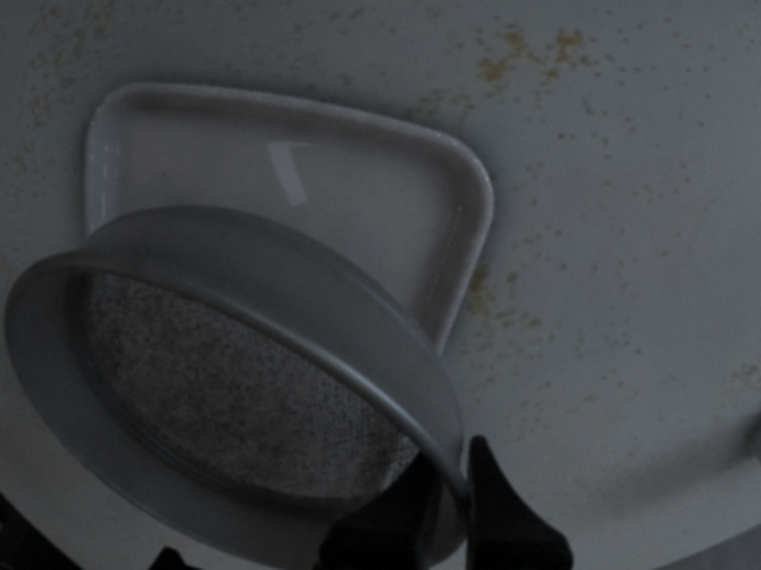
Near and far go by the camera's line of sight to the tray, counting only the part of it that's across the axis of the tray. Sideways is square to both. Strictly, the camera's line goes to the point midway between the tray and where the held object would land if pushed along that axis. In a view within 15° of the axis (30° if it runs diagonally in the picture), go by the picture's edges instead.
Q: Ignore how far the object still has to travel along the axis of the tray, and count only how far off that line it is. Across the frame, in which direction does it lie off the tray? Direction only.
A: right
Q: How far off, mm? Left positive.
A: -12.0 mm
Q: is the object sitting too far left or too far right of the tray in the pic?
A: too far right
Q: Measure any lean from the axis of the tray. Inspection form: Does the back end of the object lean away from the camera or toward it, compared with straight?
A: The back end leans 12° away from the camera.
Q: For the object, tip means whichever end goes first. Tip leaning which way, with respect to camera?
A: Toward the camera.
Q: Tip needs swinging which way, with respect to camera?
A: Away from the camera.
